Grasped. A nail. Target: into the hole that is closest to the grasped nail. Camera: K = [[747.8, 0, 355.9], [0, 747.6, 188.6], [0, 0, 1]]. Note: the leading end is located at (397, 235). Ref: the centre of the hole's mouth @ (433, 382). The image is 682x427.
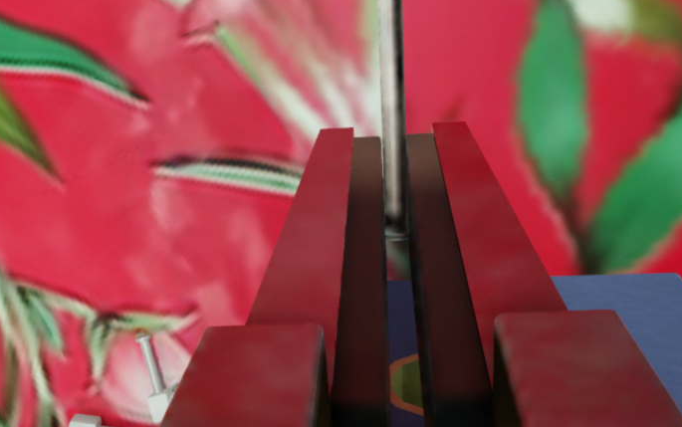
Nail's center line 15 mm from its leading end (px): (393, 102)
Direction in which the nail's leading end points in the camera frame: [0.04, 0.97, 0.24]
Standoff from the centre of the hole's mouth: 19 mm
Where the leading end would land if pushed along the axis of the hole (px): (401, 375)

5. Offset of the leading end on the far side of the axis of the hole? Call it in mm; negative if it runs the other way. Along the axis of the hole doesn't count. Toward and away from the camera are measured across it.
1

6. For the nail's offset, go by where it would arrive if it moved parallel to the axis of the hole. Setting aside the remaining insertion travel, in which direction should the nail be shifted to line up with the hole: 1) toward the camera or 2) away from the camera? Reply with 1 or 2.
1

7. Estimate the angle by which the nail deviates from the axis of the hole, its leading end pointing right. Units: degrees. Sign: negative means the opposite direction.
0

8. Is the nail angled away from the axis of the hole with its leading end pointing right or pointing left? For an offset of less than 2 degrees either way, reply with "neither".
neither

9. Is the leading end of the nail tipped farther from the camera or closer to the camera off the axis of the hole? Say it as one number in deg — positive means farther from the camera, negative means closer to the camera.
-7

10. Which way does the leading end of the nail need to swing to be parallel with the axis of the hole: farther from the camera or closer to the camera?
Farther
